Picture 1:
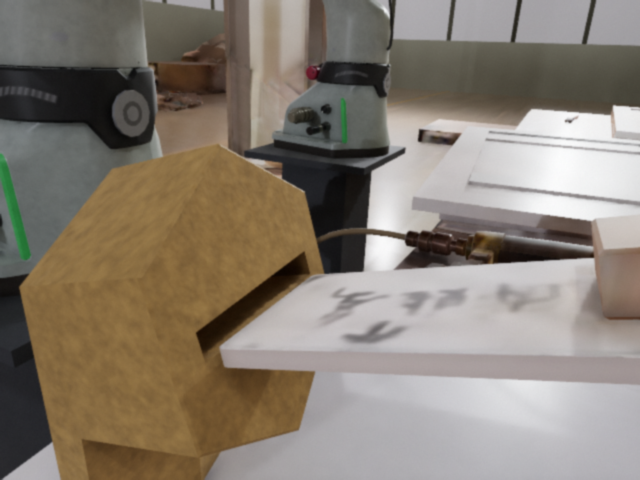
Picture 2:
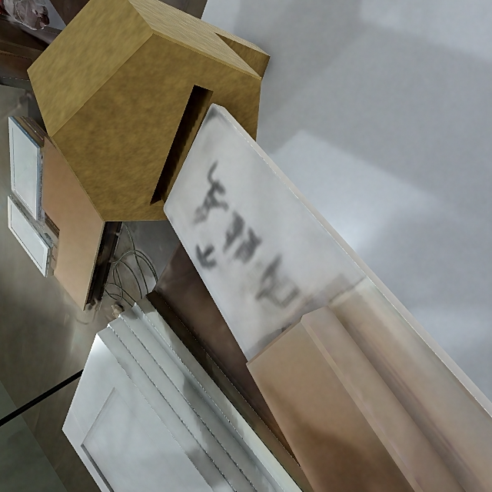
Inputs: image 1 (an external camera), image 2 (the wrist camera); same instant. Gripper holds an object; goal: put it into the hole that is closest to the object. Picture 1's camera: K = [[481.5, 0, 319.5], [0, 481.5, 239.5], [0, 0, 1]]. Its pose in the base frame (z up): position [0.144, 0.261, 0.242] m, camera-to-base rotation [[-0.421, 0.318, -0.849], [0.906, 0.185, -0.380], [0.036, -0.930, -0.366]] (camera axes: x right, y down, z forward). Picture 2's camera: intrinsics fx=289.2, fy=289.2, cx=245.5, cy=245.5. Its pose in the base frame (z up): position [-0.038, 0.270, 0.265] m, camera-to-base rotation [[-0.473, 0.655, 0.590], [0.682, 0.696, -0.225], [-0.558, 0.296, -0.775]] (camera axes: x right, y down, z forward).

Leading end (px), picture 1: (273, 313)
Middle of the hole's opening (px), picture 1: (263, 297)
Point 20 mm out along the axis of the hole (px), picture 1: (318, 295)
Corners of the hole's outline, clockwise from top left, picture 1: (195, 332), (304, 250), (310, 273), (205, 364)
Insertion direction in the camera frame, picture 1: [-0.88, 0.09, 0.47]
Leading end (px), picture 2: (189, 161)
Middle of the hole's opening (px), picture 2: (177, 155)
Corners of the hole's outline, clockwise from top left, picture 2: (194, 84), (213, 91), (165, 205), (149, 205)
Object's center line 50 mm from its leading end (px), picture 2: (242, 241)
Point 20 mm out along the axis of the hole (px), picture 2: (195, 183)
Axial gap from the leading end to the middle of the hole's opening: 2.9 mm
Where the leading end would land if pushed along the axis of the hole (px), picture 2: (186, 158)
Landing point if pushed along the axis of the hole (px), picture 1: (266, 313)
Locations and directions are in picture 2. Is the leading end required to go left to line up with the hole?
Yes
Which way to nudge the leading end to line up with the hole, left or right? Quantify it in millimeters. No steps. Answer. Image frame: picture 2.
Left, 2.8 mm
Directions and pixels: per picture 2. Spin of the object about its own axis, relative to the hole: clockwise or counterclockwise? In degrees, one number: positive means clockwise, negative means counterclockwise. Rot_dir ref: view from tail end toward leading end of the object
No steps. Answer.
3
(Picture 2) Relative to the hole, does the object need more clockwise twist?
No.
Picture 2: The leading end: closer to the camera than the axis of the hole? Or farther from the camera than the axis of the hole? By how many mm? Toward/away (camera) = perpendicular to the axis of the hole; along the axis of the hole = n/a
Farther, 4.3 mm
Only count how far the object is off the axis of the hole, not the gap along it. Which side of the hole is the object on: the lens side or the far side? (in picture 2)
the far side
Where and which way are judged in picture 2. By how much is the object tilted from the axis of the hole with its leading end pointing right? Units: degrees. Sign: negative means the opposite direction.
-1
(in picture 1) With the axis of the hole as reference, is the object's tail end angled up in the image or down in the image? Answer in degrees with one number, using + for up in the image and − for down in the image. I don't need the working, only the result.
0
